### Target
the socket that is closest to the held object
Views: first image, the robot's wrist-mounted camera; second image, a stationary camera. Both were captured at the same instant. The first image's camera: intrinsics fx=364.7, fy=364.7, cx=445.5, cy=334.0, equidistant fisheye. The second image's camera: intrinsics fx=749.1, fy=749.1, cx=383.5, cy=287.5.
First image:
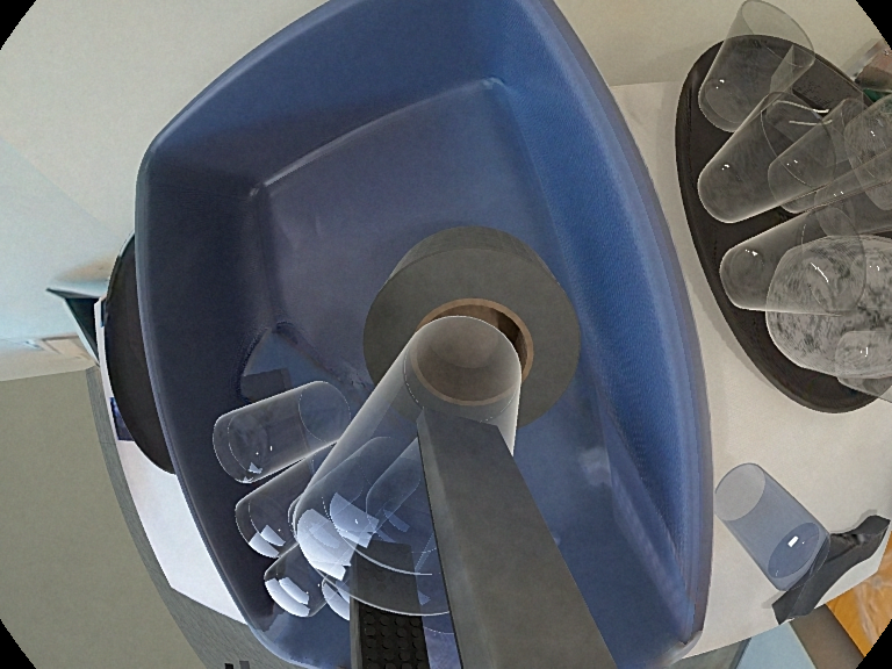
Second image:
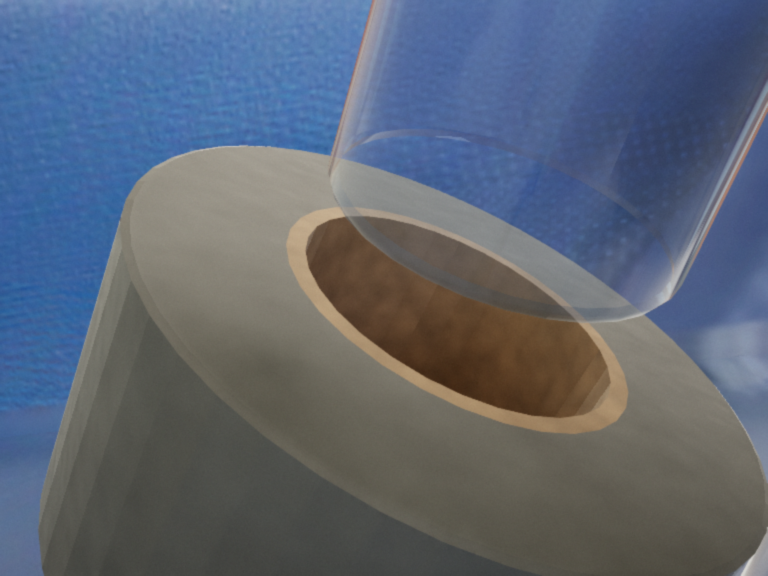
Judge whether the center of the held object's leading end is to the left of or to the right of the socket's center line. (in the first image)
left
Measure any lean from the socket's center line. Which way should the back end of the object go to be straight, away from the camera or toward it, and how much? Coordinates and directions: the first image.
Away from the camera, 9 degrees.
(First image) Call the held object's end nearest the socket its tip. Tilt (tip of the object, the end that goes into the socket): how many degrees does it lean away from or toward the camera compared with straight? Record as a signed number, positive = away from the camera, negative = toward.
9°
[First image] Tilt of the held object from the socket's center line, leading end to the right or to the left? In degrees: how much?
7° right
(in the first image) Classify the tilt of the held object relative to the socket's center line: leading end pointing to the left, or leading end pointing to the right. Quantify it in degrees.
7° right
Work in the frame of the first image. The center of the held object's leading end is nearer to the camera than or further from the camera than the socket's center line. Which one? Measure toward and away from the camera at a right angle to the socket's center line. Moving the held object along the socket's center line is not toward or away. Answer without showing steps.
nearer
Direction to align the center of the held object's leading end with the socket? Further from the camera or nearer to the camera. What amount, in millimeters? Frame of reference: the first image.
2.0 mm further
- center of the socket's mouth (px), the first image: [471, 356]
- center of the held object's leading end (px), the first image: [460, 373]
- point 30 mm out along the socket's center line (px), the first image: [471, 386]
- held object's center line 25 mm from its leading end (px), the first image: [452, 395]
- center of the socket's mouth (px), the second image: [461, 303]
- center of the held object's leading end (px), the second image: [502, 214]
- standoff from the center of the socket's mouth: 21.3 mm
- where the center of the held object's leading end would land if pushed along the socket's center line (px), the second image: [449, 311]
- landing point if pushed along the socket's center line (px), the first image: [461, 353]
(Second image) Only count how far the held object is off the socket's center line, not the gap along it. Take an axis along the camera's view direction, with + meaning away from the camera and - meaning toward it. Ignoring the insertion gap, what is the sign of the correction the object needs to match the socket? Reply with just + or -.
+
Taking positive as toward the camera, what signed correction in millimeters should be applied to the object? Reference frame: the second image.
-6.1 mm
